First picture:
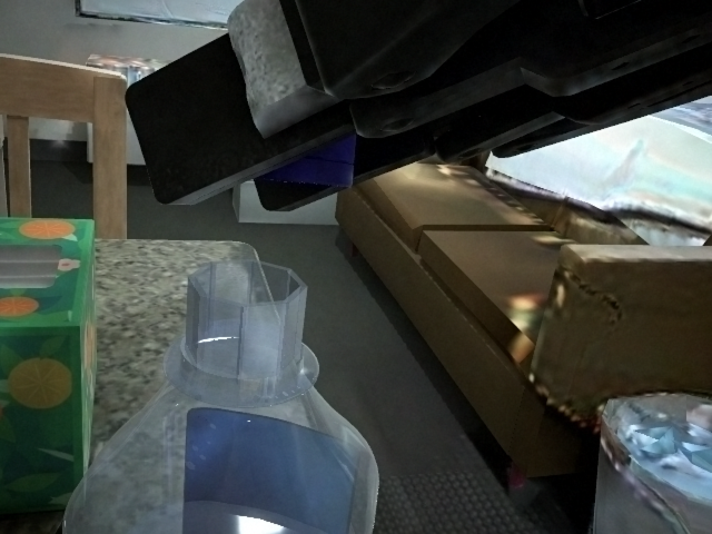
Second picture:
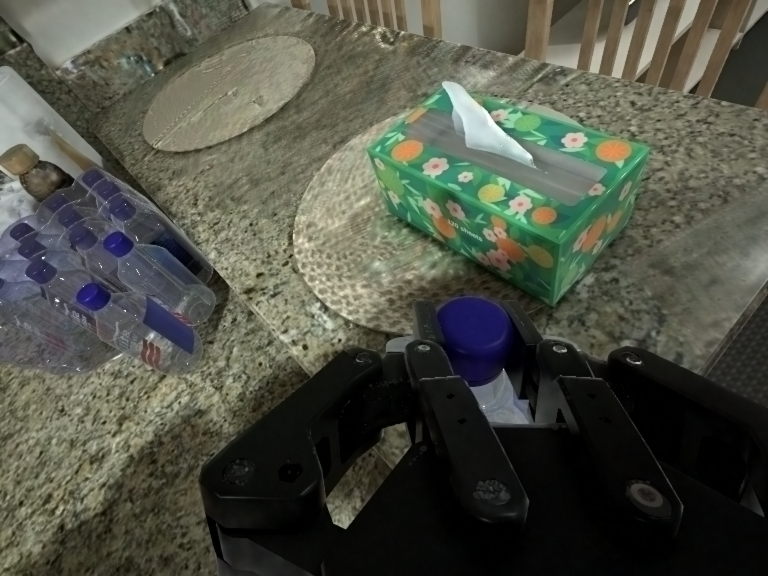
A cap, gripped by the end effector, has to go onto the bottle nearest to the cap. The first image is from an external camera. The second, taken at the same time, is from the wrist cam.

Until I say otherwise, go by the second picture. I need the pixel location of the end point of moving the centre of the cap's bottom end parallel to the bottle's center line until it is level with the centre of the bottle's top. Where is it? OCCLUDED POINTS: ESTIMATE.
(472, 376)

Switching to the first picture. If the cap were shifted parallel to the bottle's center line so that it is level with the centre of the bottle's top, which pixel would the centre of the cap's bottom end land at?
(264, 291)

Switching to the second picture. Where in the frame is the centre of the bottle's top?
(474, 365)

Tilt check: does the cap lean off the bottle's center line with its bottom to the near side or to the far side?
near side

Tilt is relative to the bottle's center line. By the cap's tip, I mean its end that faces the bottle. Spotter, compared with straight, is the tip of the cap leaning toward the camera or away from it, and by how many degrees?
Toward the camera, 8.2°

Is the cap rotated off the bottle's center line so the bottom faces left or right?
left

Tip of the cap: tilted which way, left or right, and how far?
15.0° to the left

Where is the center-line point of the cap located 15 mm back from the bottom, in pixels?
(472, 331)

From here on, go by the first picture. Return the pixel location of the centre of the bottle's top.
(248, 281)

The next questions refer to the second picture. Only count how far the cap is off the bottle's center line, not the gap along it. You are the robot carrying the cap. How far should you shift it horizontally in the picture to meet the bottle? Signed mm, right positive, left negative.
+2.0 mm

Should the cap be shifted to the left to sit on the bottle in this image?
No

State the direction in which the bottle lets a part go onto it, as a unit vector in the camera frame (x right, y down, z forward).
[0.26, 0.55, 0.79]

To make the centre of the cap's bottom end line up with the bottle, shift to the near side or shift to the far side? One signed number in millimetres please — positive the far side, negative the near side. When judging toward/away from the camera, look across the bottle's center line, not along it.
4.8

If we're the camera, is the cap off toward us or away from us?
toward us

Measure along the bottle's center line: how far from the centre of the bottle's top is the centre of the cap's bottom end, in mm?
22.7 mm

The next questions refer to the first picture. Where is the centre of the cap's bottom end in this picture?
(273, 180)

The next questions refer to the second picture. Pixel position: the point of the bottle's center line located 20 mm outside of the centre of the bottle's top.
(470, 346)

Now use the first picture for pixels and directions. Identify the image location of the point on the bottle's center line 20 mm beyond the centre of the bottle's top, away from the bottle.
(255, 186)

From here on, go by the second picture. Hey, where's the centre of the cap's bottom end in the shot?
(466, 354)

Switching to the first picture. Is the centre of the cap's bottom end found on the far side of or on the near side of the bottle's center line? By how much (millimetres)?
near side, 4.0 mm

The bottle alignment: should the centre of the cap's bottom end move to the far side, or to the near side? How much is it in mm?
far side, 4.0 mm
